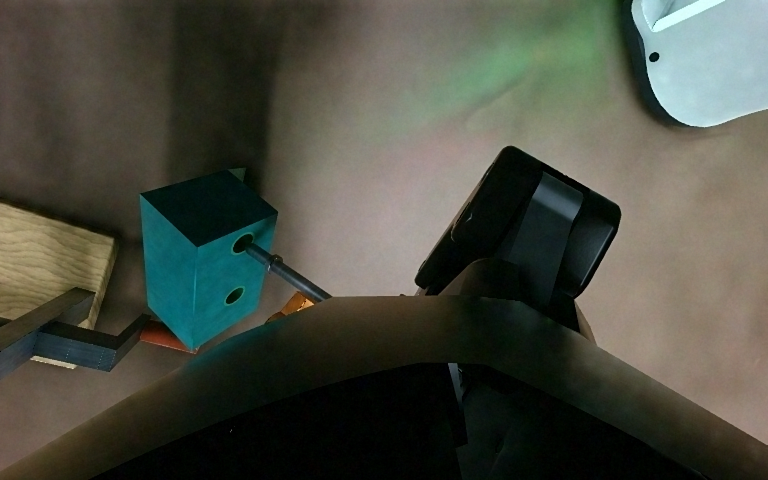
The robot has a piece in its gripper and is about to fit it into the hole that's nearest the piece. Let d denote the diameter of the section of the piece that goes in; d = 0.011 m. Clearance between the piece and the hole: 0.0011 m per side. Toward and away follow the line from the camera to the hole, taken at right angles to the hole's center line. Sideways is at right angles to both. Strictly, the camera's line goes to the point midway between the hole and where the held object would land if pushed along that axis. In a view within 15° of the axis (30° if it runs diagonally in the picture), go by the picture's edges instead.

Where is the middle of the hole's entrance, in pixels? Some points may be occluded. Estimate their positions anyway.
x=243, y=243
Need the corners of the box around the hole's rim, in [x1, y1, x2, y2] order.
[233, 234, 252, 253]
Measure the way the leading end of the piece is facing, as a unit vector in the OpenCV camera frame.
[-0.82, -0.48, 0.33]
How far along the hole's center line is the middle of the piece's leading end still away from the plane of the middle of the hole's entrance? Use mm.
1 mm
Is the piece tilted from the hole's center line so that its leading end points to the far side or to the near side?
far side
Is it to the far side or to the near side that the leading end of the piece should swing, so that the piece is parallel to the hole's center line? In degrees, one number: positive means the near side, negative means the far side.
6
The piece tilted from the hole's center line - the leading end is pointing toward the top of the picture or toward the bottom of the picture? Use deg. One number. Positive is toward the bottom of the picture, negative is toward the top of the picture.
6
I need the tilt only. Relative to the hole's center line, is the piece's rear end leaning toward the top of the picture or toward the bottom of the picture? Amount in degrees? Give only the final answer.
6 deg up
